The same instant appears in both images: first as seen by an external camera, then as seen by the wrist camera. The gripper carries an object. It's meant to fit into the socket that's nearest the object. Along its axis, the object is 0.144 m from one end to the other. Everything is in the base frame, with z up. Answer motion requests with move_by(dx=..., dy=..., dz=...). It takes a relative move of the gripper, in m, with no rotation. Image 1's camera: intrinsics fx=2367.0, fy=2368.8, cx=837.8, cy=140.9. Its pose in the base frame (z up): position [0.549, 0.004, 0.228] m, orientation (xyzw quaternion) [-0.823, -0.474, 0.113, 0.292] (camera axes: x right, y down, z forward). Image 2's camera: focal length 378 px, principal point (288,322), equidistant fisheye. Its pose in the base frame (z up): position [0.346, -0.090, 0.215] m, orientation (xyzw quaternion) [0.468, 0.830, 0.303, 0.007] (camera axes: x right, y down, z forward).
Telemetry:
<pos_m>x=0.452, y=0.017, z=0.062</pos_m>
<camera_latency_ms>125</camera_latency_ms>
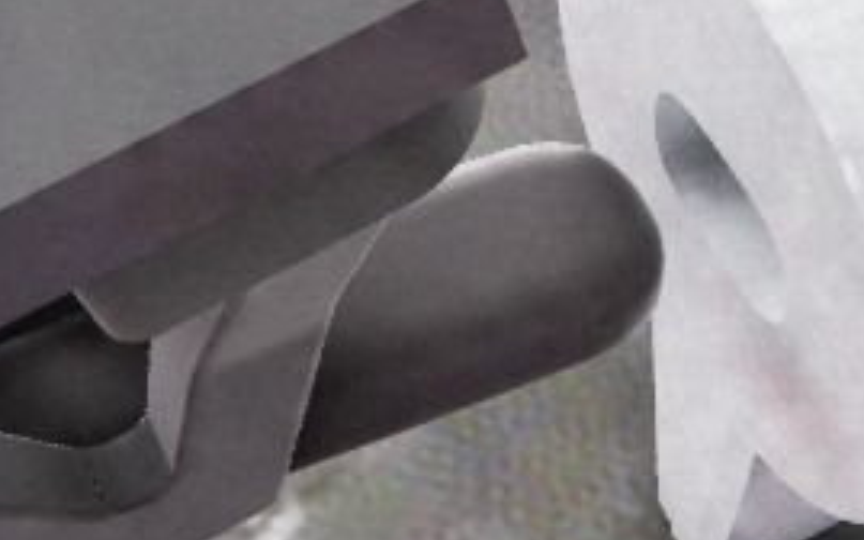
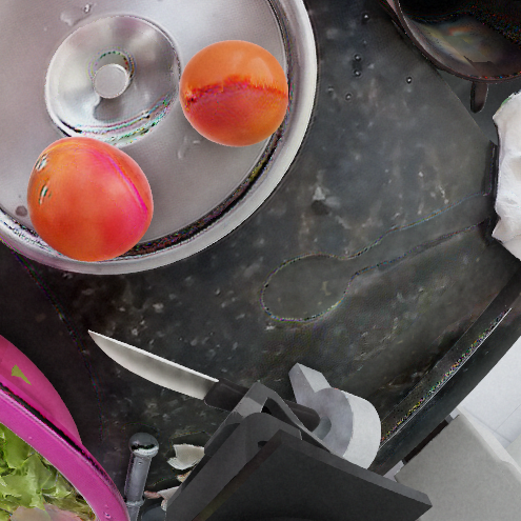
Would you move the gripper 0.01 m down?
move_by(dx=0.000, dy=0.000, dz=-0.010)
